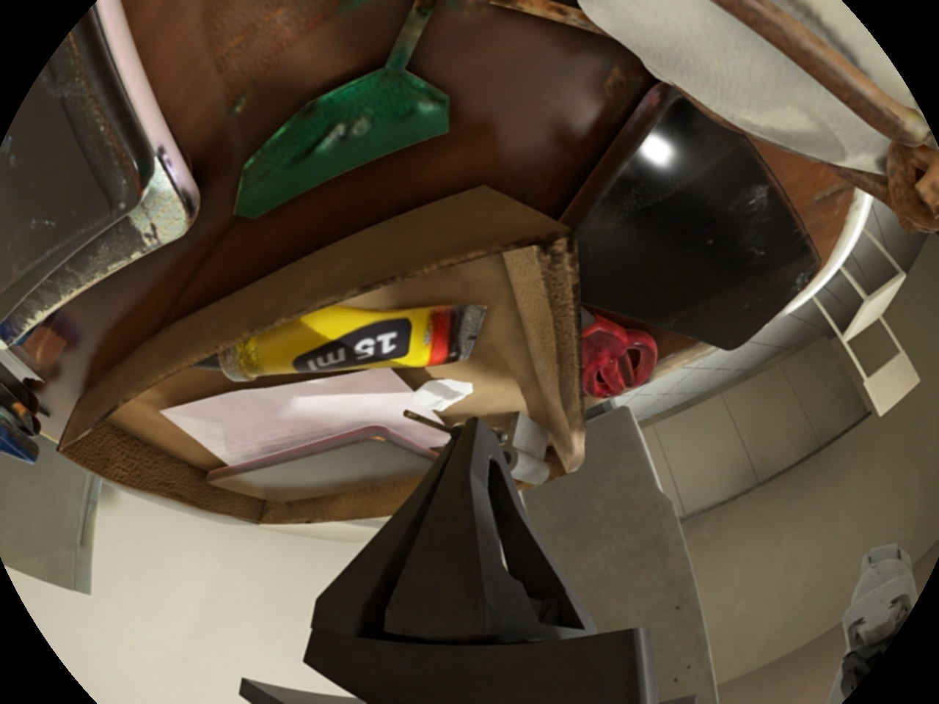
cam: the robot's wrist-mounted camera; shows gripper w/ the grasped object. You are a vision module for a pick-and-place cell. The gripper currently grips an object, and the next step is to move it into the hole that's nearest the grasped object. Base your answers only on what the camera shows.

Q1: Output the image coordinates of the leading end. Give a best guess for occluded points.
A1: (500, 436)
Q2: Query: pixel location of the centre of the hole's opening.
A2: (504, 458)
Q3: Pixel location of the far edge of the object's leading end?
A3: (493, 433)
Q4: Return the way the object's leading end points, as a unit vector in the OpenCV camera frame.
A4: [0.49, 0.27, 0.83]
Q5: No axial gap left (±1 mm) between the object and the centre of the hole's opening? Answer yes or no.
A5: No
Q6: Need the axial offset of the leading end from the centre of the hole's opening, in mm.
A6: 23.4 mm
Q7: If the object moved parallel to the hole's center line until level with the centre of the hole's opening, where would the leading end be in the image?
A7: (523, 448)
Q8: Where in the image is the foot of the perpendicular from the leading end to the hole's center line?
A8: (478, 448)
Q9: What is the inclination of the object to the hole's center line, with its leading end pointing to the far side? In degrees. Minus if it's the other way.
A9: 7
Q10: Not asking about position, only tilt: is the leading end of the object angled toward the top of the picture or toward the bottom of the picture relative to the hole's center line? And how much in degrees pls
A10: Up, 8°
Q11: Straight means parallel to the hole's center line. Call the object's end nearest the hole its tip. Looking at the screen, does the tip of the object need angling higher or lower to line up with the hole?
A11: Lower
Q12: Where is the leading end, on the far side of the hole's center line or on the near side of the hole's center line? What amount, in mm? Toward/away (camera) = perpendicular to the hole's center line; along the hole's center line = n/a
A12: Near side, 7.0 mm
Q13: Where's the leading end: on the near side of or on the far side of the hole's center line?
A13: Near side
